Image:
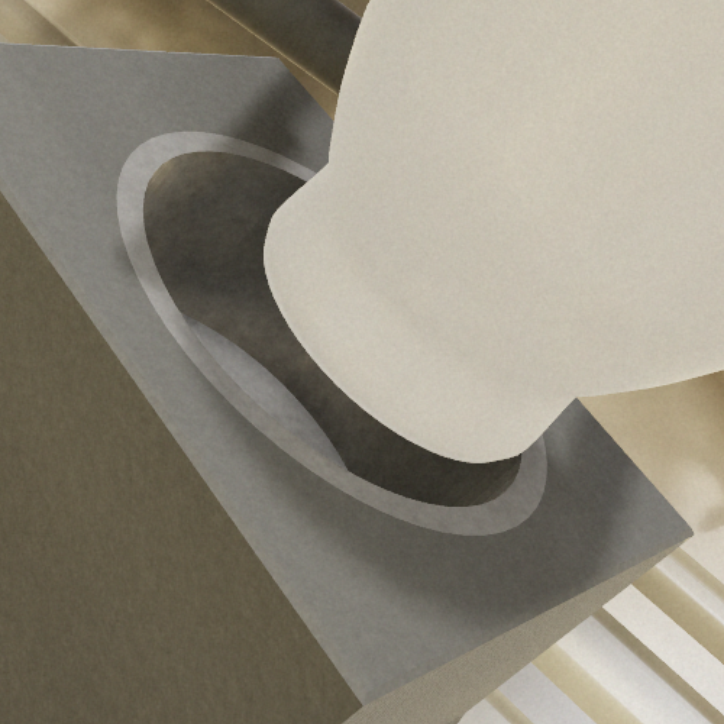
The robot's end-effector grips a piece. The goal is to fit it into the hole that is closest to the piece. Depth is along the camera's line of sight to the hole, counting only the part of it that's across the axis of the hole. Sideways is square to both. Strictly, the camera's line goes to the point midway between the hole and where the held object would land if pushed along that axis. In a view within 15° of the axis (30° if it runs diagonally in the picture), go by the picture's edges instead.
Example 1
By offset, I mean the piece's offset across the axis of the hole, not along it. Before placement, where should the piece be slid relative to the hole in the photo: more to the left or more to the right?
It should be slid more to the left.
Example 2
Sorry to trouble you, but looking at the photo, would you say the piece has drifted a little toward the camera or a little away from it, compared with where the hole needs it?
toward
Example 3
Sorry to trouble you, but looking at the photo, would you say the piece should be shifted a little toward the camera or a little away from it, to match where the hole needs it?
away
